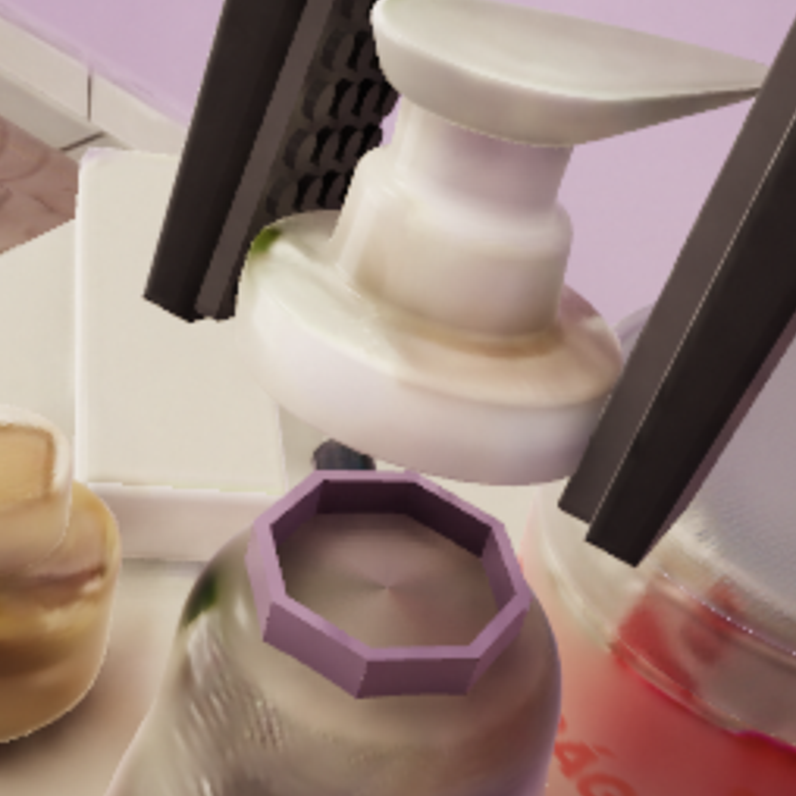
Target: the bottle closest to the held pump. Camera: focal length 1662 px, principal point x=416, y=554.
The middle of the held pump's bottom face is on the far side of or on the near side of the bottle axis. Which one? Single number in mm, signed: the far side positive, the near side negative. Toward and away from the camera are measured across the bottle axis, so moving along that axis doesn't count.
-5

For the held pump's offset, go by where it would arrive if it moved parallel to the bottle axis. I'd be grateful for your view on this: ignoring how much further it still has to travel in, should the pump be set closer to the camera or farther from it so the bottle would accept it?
farther

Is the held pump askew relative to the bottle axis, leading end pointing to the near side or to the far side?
Near side

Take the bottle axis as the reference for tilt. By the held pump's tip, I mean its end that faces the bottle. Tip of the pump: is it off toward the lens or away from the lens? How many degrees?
Toward the lens, 11°

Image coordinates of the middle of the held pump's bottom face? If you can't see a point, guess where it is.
x=420, y=384

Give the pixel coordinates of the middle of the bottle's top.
x=393, y=559

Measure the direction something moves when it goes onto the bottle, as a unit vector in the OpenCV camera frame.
[-0.21, 0.72, 0.66]

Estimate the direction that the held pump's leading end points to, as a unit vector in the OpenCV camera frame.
[-0.29, 0.81, 0.50]

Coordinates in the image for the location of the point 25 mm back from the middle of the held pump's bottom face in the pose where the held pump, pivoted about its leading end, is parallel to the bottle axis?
x=495, y=103

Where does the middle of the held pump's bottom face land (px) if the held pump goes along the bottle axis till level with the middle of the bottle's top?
x=365, y=590
